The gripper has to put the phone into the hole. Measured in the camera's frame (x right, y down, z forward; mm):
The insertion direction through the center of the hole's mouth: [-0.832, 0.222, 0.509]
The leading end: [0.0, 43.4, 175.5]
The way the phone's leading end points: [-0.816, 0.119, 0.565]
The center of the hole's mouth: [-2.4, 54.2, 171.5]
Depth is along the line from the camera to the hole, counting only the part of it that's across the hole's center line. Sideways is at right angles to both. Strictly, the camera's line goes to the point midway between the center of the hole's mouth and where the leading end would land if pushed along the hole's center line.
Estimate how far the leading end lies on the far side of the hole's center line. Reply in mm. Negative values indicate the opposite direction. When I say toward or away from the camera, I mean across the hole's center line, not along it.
3
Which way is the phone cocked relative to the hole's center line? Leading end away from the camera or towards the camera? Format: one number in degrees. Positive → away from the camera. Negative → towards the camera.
2
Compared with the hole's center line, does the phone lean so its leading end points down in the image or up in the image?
up
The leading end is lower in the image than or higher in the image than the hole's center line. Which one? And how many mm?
11 mm higher
